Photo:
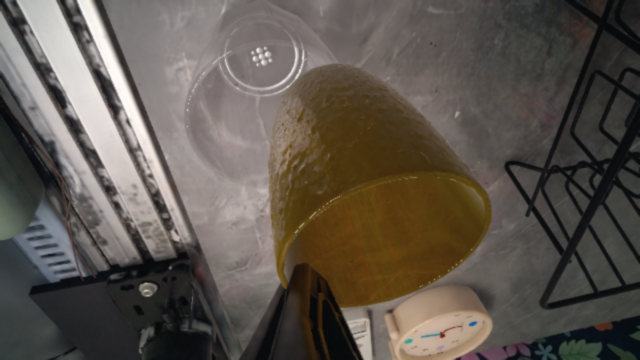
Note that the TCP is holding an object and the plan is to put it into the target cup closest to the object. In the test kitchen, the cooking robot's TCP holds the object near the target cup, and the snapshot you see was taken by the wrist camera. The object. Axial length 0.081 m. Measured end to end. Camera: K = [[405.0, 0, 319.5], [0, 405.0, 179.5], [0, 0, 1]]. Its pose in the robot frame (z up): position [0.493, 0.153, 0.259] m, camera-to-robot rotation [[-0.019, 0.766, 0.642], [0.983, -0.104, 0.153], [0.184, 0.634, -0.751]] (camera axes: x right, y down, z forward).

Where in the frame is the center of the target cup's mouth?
[274, 124]
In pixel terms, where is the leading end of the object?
[329, 109]
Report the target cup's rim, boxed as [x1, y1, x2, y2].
[190, 45, 352, 186]
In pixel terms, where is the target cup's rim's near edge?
[248, 48]
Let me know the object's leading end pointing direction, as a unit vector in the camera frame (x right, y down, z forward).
[-0.22, -0.70, 0.68]
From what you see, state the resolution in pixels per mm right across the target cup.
2.1
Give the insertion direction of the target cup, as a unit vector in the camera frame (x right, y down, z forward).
[-0.18, -0.63, 0.75]
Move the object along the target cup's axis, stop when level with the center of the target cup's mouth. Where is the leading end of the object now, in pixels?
[326, 102]
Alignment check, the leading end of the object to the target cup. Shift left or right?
Left
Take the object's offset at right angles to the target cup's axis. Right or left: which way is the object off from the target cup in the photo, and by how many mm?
Right, 27.3 mm
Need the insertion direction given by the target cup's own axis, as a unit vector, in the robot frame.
[0.00, 0.00, -1.00]
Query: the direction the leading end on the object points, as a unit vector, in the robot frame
[-0.10, -0.04, -0.99]
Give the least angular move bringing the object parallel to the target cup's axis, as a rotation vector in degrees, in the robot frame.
[2, -6, 0]
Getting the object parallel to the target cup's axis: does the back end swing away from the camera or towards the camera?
Towards
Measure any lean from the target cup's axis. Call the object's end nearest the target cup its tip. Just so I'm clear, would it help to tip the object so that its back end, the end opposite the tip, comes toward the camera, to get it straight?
Yes
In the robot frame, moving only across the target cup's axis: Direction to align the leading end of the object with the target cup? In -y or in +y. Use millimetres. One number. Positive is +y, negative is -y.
-25.6
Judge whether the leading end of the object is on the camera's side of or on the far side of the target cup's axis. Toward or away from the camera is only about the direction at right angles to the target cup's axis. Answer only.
Camera's side
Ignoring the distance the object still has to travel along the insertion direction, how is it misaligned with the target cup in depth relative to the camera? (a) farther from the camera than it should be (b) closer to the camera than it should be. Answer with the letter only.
b
